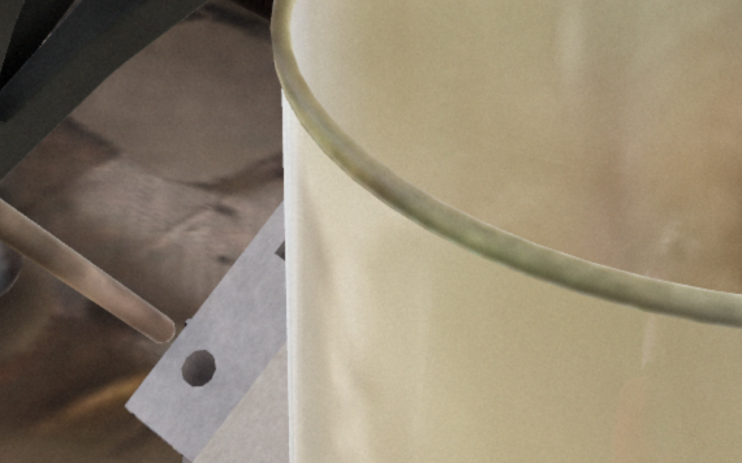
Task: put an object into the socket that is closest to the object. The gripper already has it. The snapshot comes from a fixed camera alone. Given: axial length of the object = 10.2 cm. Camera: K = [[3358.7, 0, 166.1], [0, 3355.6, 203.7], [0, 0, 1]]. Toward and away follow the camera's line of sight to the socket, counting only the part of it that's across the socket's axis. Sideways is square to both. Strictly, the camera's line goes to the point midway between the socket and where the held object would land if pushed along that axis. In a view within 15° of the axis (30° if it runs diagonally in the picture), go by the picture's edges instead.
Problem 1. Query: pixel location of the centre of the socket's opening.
[198, 368]
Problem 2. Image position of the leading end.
[168, 334]
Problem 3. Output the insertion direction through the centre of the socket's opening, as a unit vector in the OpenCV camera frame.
[0.50, 0.39, 0.77]
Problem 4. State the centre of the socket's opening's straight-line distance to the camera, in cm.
59.7 cm
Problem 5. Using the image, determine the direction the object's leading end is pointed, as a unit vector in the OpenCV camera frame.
[0.52, 0.37, 0.77]
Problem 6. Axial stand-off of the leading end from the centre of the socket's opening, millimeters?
12.2 mm
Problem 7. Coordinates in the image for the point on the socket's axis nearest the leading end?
[164, 344]
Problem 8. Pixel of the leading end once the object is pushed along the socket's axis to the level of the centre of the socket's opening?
[202, 358]
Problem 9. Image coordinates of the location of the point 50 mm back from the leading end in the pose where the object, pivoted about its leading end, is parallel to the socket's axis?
[15, 224]
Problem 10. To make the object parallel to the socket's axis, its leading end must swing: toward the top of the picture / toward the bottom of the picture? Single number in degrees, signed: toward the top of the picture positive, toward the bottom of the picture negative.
-1
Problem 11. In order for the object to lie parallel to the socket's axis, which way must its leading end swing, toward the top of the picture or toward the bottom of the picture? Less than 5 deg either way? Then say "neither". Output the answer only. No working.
neither
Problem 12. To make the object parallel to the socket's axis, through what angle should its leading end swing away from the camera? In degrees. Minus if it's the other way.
0
